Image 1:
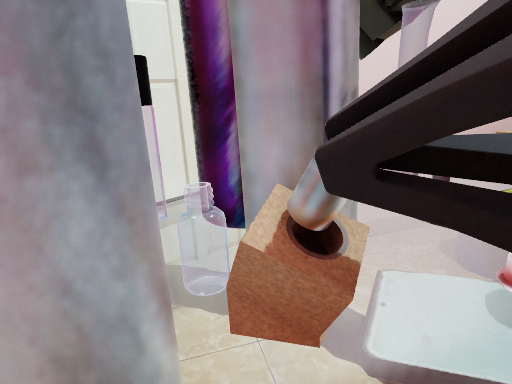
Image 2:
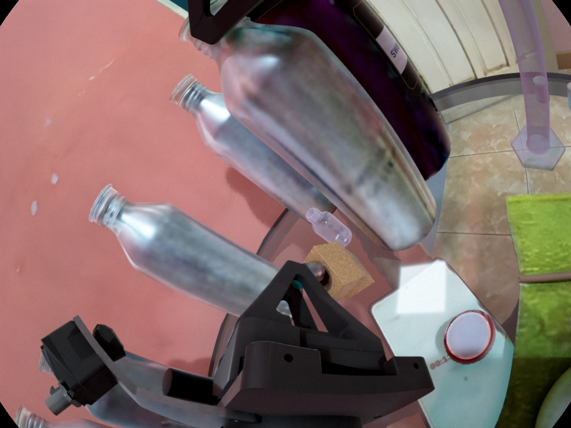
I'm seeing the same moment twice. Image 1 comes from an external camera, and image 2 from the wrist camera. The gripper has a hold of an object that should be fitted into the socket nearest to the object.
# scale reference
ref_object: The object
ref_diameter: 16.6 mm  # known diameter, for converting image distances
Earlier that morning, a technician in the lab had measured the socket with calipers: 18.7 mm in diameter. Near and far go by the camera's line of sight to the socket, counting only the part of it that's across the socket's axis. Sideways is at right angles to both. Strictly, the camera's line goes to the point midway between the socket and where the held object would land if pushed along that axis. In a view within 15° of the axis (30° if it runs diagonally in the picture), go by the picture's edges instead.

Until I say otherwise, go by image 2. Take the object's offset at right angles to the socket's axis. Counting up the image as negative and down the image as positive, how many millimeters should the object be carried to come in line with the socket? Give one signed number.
+6.6 mm
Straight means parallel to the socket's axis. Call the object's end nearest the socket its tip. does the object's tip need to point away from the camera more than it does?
no
